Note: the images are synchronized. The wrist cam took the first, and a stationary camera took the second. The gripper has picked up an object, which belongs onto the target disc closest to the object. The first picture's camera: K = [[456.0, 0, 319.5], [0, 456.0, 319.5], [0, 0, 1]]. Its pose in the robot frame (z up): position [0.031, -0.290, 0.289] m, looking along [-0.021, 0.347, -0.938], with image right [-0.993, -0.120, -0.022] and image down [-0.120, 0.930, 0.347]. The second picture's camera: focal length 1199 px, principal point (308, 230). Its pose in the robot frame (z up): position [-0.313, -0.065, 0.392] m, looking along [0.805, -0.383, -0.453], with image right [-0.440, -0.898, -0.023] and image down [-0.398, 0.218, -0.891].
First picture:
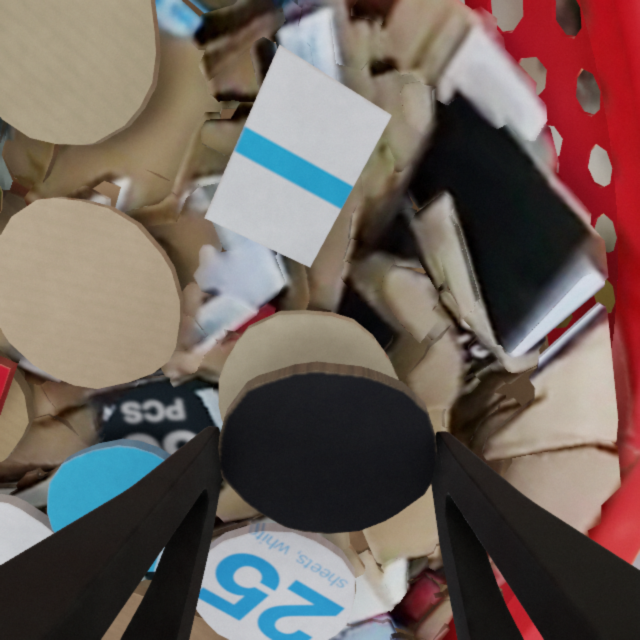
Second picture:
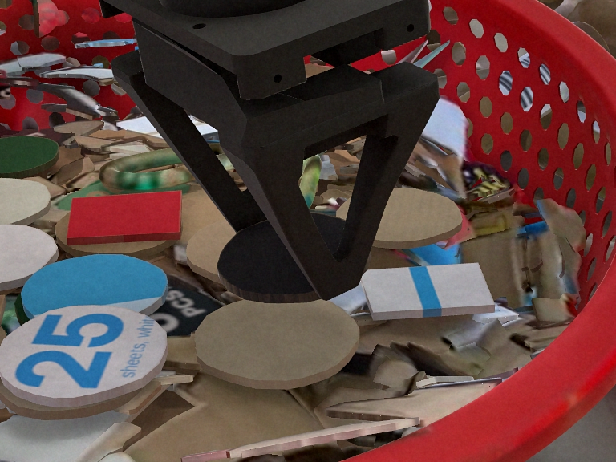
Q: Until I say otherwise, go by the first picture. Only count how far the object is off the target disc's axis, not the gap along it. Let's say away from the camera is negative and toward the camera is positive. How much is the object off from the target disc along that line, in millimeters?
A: +5.3 mm

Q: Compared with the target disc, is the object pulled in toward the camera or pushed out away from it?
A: Pulled in

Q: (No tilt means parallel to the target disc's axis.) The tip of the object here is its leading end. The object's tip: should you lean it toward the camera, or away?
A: away

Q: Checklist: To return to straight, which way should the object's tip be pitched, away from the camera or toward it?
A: The tip should be pitched 7° away from the camera.
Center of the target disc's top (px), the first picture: (307, 401)
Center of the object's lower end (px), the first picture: (327, 449)
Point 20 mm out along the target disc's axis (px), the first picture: (304, 437)
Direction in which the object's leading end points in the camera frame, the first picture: [0.03, -0.46, 0.89]
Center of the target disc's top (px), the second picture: (276, 334)
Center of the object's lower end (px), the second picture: (294, 260)
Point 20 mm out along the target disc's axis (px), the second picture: (274, 286)
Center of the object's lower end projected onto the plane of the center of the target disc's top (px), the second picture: (297, 338)
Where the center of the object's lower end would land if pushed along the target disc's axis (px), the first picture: (328, 387)

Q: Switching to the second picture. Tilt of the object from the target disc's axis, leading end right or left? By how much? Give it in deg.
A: Right, 6°

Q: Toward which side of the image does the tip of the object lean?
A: Right
